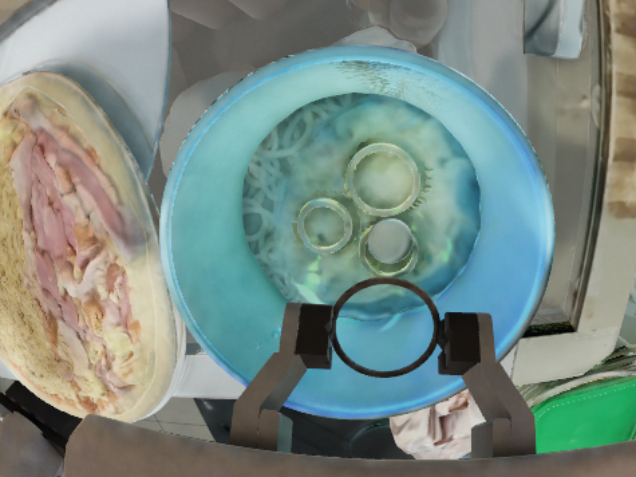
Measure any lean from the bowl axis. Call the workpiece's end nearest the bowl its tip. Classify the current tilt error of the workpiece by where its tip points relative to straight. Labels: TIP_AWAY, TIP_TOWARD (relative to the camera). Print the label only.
TIP_AWAY
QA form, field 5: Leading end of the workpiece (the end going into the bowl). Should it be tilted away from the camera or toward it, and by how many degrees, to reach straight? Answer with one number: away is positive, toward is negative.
-7°
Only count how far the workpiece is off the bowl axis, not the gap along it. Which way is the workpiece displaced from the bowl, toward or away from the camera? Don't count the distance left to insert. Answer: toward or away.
away
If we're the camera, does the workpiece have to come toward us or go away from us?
toward us
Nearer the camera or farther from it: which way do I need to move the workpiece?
Nearer the camera.
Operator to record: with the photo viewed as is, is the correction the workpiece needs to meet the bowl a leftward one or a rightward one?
Leftward
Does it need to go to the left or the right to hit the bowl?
left
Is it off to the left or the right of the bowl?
right
